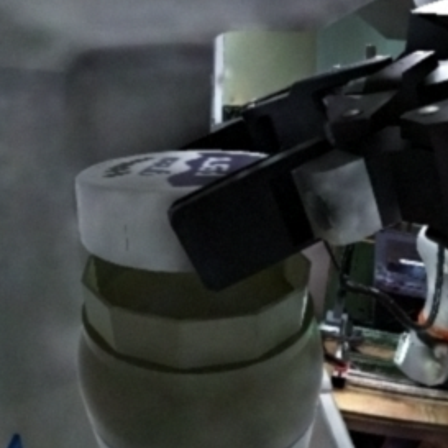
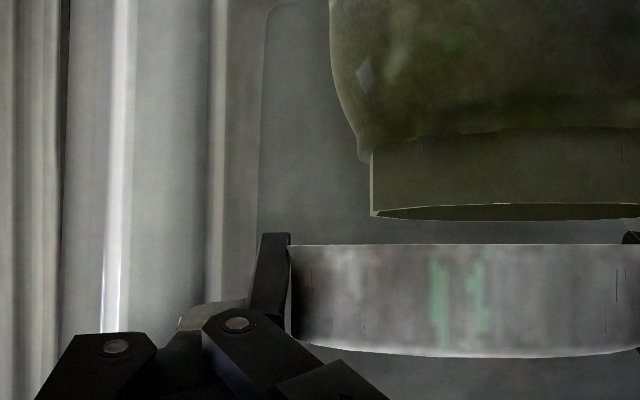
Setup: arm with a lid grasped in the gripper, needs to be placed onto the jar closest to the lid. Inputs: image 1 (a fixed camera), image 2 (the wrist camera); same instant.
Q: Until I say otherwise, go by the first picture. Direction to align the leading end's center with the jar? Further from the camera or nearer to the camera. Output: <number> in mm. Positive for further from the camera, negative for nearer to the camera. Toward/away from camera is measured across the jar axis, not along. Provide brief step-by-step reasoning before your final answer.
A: The first picture: leading end at (197, 221), jar at (195, 257)
The second picture: leading end at (459, 244), jar at (523, 215)
Let g be the gap along the axis, d the offset away from the first picture's camera, and s the offset to the right in the first picture
s ≈ 0.7 mm
In the first picture it looks 11.8 mm out along the axis: 0.92 g + 0.4 d = 11.8
In the second picture it looks -13.3 mm across the axis (right is positive): -0.93 d + 0.36 s = -13.3
Solving: g = 6.5 mm, d = 14.6 mm
Answer: -14.6
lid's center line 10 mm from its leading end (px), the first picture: (196, 191)
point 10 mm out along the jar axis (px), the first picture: (194, 225)
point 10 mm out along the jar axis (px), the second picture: (523, 261)
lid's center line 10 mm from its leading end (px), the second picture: (460, 291)
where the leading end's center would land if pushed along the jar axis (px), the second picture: (459, 214)
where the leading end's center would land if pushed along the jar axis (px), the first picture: (197, 240)
